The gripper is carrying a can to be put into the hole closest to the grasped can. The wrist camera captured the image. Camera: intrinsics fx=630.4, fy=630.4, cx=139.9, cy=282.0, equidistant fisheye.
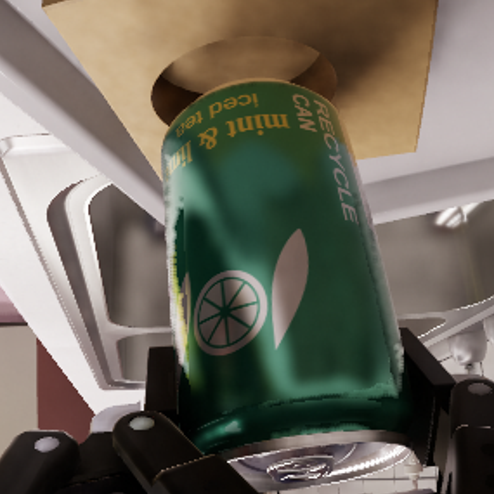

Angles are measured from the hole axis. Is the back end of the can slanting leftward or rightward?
It slants rightward.
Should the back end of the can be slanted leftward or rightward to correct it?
It should be slanted leftward.
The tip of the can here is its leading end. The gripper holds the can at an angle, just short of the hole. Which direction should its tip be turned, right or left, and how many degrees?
Right, 2 degrees
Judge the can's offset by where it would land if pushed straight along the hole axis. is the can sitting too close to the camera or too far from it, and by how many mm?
too far from the camera, 2.9 mm
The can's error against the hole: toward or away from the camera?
Away
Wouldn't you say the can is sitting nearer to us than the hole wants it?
No
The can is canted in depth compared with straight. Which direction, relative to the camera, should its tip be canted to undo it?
Toward the camera
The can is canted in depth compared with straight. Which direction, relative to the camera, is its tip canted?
Away from the camera
